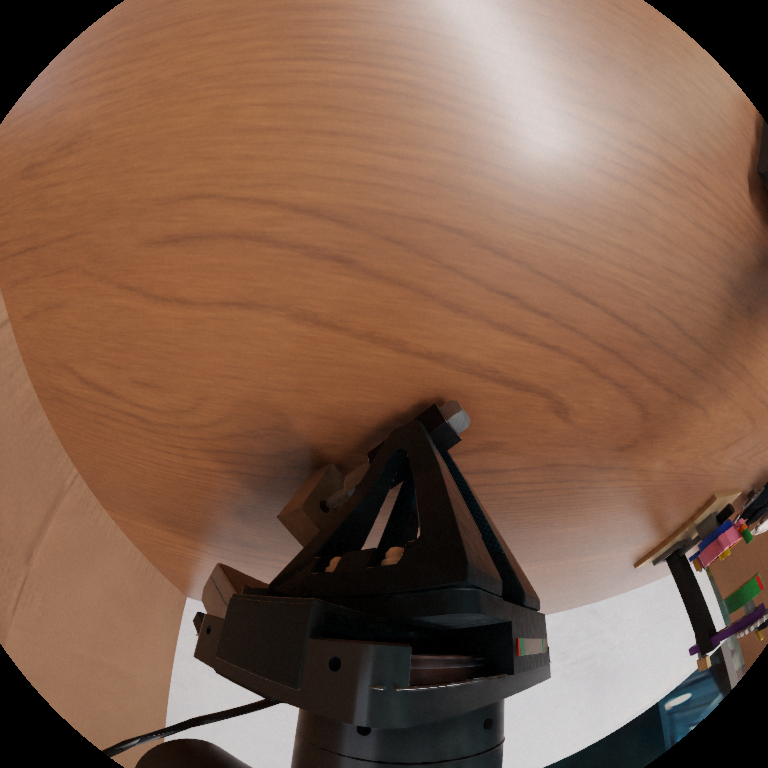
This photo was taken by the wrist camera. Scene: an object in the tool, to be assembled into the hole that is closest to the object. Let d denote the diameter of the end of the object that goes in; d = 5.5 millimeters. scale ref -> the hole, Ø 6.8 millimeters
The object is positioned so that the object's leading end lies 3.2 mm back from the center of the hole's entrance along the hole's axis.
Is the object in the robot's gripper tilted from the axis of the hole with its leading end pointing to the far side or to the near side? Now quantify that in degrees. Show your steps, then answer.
If it were straight, the object would be seen about 51° from end-on
It's seen about 59° from end-on
Its tail end leans 59 - 51 = 8° to the far side, so its leading end points to the near side
Answer: Near side, 8 deg
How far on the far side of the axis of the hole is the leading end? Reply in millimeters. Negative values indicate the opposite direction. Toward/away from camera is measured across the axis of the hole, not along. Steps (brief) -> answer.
Leading end at [327, 505], hole at [324, 506]
Gap along the axis ≈ 3.2 mm
Pushed straight in, it lands at [322, 507]
Its miss has a component of 2.0 px to the near side
Scale that way ≈ 1.3 px/mm
Offset = 2.0 / 1.3 = 1.5 mm
Answer: -1.5
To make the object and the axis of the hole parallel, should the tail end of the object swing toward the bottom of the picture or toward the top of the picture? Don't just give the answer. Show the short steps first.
Leading end at [327, 505]
50 mm back along its center line: [411, 448]
If it were straight, that would be at [416, 466]
The difference has a component of 18.9 px toward the top of the picture
At about 2.37 px/mm, that's 18.9 / 2.37 = 8.0 mm
Its tail end leans asin(8.0 / 50) = 9° that way, so its leading end points toward the bottom of the picture
Answer: Down
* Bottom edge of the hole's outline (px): [327, 512]
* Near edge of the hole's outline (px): [320, 508]
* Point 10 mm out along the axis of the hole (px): [339, 500]
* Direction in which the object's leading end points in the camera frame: [-0.77, 0.61, 0.18]
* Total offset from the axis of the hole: 1.5 mm
